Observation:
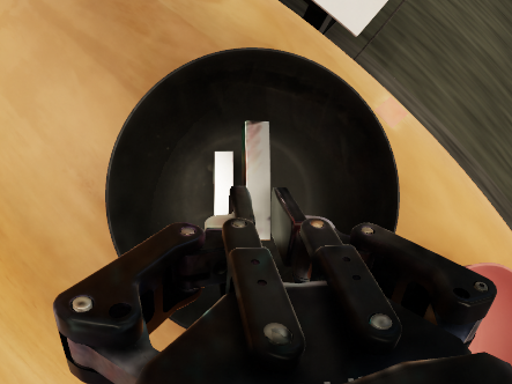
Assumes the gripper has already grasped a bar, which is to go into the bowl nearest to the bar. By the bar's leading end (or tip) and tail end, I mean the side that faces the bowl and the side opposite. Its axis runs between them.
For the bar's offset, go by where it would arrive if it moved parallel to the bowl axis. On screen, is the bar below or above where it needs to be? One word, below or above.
above
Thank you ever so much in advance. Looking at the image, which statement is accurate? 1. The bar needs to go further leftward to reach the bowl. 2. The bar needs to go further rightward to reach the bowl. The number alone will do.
2
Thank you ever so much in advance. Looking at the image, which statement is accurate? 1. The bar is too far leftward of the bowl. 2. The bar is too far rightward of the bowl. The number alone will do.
1
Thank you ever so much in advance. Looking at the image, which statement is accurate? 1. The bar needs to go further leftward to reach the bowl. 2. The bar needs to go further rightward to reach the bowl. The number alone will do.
2
